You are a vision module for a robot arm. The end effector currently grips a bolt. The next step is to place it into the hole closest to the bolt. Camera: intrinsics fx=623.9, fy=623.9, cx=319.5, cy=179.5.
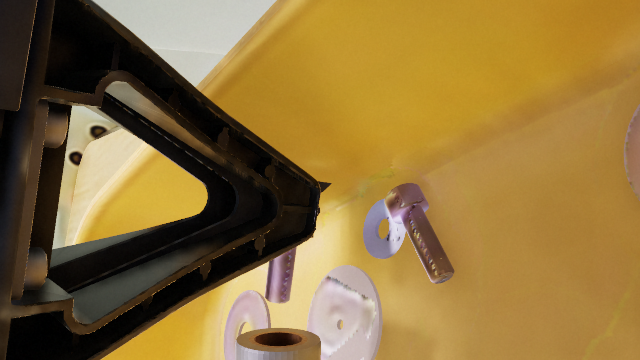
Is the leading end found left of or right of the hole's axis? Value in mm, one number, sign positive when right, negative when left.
-1
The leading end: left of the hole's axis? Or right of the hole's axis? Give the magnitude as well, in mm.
1 mm left
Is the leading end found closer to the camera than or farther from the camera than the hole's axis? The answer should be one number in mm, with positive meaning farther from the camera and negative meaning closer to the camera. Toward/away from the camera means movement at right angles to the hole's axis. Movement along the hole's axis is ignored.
7
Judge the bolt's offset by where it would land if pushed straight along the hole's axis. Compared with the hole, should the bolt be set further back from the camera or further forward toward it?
Further forward
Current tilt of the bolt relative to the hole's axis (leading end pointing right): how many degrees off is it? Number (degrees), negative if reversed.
-7
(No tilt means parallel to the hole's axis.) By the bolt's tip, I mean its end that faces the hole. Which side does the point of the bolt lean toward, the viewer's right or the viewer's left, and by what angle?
The viewer's left, 7°
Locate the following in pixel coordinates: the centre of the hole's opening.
[278, 339]
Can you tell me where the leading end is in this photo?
[276, 300]
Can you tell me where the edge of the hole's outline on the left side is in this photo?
[254, 339]
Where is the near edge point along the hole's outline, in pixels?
[278, 346]
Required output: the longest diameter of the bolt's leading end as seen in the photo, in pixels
25
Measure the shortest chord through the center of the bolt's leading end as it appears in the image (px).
7
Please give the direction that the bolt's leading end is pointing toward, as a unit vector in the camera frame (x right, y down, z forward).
[-0.13, 0.99, 0.06]
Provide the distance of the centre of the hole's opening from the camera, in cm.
14.8 cm
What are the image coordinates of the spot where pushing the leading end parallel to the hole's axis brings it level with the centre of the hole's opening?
[276, 330]
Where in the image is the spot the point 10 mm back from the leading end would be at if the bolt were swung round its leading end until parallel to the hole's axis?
[277, 259]
